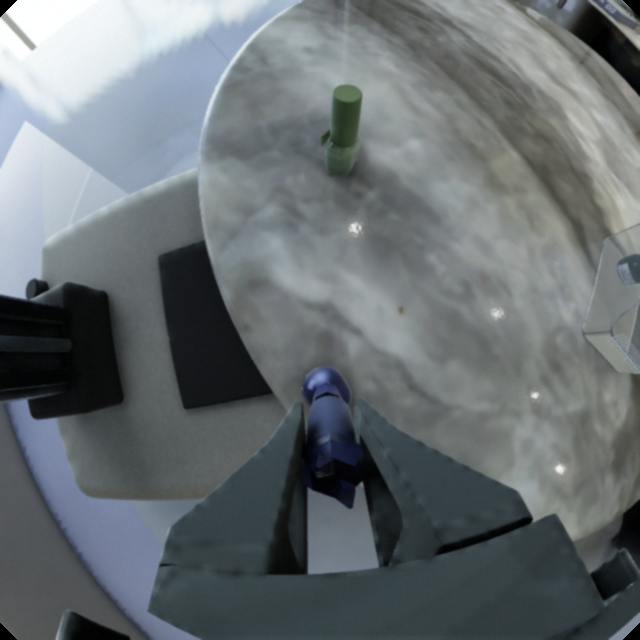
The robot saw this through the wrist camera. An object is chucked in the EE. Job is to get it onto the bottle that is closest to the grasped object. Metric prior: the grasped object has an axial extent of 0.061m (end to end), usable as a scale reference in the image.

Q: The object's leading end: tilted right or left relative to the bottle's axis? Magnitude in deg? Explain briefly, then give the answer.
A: Leading end at [329, 415]
50 mm back along its center line: [333, 470]
If it were straight, that would be at [331, 450]
The difference has a component of 1.9 px right
At about 3.11 px/mm, that's 1.9 / 3.11 = 0.6 mm
Its tail end leans asin(0.6 / 50) = 1° that way, so its leading end points left
So: left, 1°
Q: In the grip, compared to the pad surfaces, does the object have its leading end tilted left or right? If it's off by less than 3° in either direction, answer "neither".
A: neither
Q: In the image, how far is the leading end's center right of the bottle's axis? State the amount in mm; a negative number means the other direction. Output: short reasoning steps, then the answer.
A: Leading end at [329, 415], bottle at [328, 408]
Gap along the axis ≈ 2.2 mm
Pushed straight on, it lands at [329, 414]
Its miss has a component of 1.2 px right
Scale that way ≈ 2.07 px/mm
Offset = 1.2 / 2.07 = 0.6 mm
So: 0.6
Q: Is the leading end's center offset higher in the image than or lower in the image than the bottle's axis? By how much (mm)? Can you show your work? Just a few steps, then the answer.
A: Leading end at [329, 415], bottle at [328, 408]
Gap along the axis ≈ 2.2 mm
Pushed straight on, it lands at [329, 414]
Its miss has a component of 6.5 px down in the image
Scale that way ≈ 1.99 px/mm
Offset = 6.5 / 1.99 = 3.3 mm
So: lower, 3.3 mm
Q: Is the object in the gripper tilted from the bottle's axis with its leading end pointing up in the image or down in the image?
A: up
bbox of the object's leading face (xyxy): [308, 395, 350, 434]
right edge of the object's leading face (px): [351, 415]
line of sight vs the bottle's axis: 12°
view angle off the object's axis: 22°
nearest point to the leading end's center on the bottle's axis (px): [328, 408]
